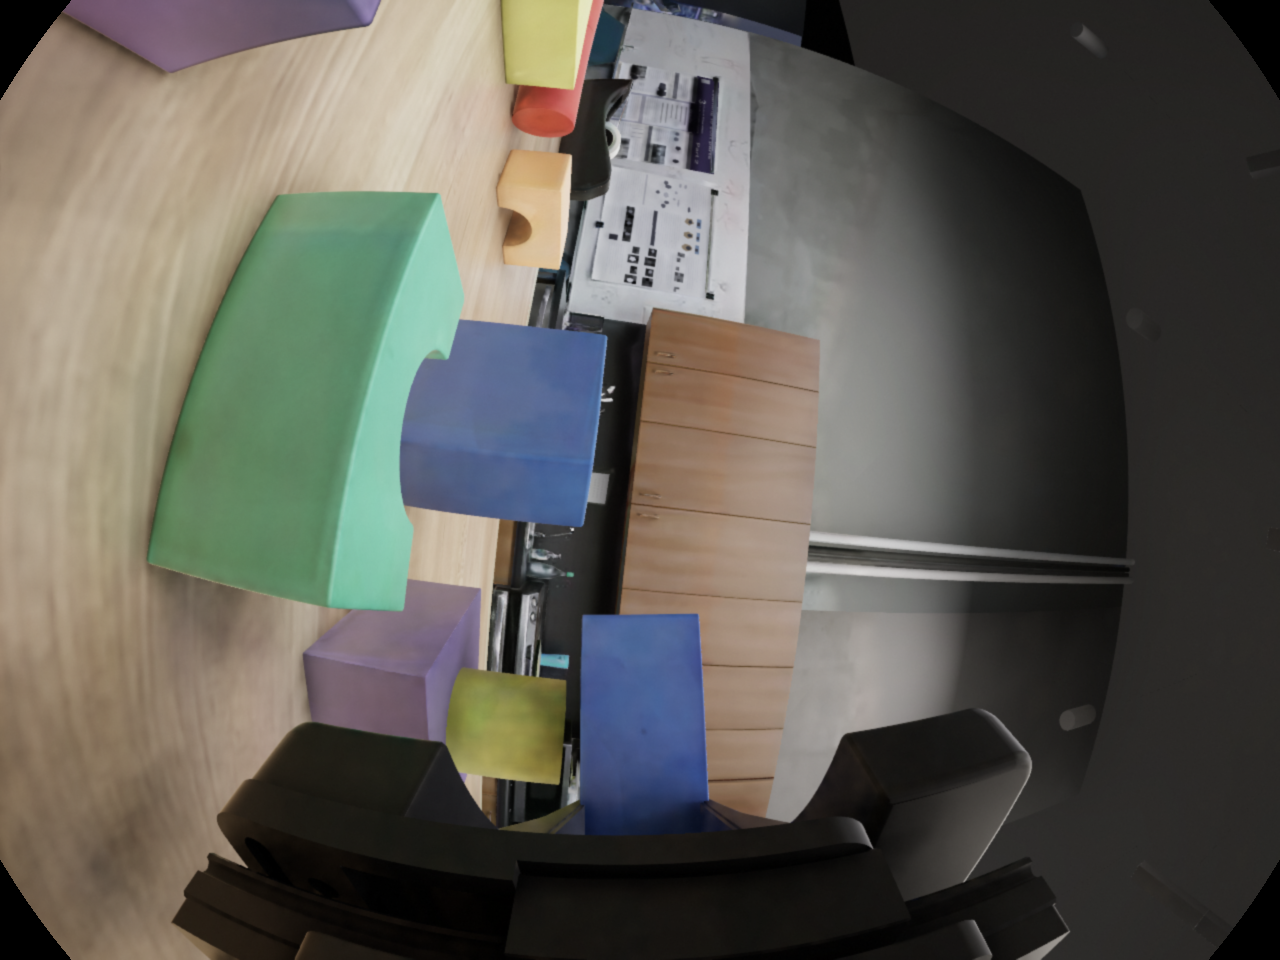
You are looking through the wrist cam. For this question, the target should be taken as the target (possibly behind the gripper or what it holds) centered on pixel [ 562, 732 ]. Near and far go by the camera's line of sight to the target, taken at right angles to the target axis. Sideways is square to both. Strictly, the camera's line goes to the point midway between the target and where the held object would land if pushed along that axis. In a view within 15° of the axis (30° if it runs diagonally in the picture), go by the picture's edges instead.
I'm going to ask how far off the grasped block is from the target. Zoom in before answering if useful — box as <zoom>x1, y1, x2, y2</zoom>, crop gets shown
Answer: <zoom>490, 560, 820, 890</zoom>
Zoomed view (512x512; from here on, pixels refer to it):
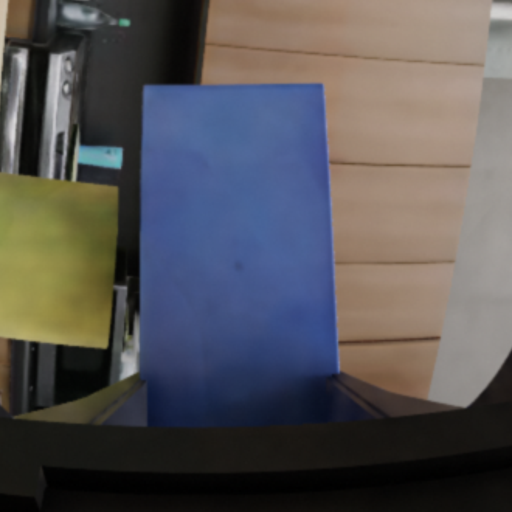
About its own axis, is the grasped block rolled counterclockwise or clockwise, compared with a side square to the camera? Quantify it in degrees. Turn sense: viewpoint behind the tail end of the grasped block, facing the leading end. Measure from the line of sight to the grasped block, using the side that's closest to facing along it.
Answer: Clockwise, 2 degrees
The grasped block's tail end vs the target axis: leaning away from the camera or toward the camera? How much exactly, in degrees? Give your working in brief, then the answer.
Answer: Leading end at (156, 279)
30 mm back along its center line: (287, 277)
If it were straight, that would be at (284, 285)
The difference has a component of 4.5 px toward the camera
At about 0.96 px/mm, that's 4.5 / 0.96 = 4.7 mm
Its tail end leans asin(4.7 / 30) = 9° that way, so its leading end points away from the camera
Answer: Toward, 9 degrees
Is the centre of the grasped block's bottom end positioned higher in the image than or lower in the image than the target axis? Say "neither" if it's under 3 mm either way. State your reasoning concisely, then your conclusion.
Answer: Leading end at (156, 279), target at (113, 267)
Gap along the axis ≈ 10.2 mm
Pushed straight on, it lands at (112, 276)
Its miss has a component of 8.9 px down in the image
Scale that way ≈ 4.21 px/mm
Offset = 8.9 / 4.21 = 2.1 mm
Answer: neither
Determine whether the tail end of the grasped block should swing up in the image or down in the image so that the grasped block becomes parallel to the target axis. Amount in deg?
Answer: Down, 3 degrees
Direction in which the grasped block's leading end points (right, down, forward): [-1.00, 0.01, -0.01]
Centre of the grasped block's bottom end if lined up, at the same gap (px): (158, 270)
